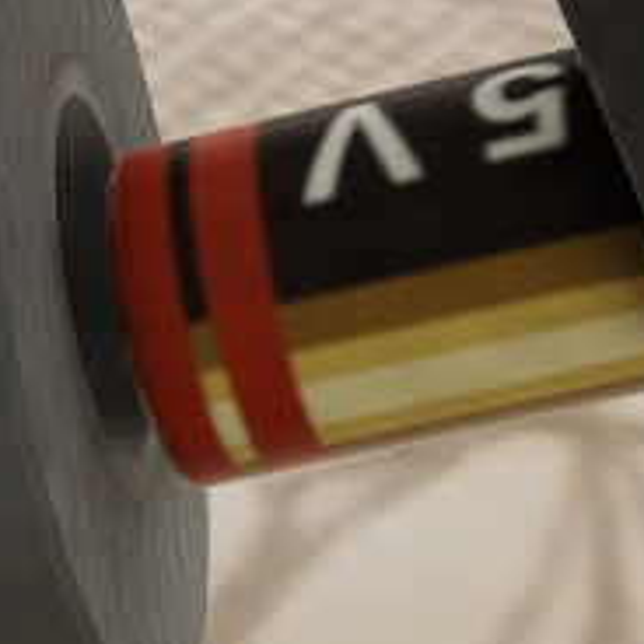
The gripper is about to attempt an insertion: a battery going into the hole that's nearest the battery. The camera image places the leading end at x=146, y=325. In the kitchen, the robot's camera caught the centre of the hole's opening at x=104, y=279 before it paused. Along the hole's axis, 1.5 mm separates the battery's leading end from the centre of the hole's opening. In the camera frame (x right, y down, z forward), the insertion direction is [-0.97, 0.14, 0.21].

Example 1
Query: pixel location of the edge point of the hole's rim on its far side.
x=140, y=274
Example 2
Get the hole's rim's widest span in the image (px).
373
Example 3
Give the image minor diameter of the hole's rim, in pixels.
76
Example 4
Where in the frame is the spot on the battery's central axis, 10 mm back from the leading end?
x=382, y=272
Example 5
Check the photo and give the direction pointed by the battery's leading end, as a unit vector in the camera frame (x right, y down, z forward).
[-0.96, 0.20, 0.21]
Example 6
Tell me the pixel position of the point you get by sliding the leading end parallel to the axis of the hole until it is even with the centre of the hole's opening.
x=112, y=331
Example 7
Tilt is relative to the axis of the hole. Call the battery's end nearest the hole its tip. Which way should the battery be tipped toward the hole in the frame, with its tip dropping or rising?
rising
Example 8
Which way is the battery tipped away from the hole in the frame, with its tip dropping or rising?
dropping
